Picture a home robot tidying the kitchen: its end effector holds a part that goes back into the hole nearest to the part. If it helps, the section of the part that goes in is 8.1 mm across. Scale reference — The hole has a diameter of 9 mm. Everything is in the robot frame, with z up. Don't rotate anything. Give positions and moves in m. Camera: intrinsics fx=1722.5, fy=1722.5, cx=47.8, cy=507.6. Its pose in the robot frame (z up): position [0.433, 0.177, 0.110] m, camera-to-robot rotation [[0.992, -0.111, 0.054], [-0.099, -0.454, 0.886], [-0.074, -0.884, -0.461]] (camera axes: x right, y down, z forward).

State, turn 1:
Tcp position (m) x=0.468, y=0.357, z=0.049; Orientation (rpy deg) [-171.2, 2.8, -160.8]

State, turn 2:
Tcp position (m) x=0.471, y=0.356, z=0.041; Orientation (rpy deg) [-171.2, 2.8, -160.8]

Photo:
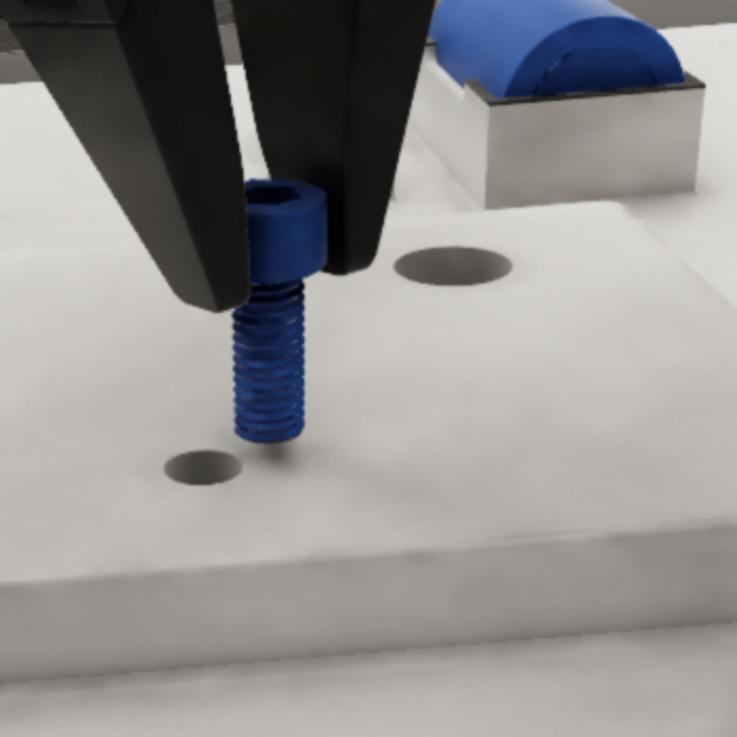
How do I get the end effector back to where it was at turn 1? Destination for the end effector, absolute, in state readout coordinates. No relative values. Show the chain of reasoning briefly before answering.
Now at x=0.471, y=0.356, z=0.041
Move by x=-0.003, y=0.001, z=0.008
x: 0.471 - 0.003 = 0.468
y: 0.356 + 0.001 = 0.357
z: 0.041 + 0.008 = 0.049
Answer: x=0.468, y=0.357, z=0.049
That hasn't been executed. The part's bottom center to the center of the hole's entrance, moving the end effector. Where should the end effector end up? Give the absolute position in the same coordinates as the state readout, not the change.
x=0.463, y=0.354, z=0.038
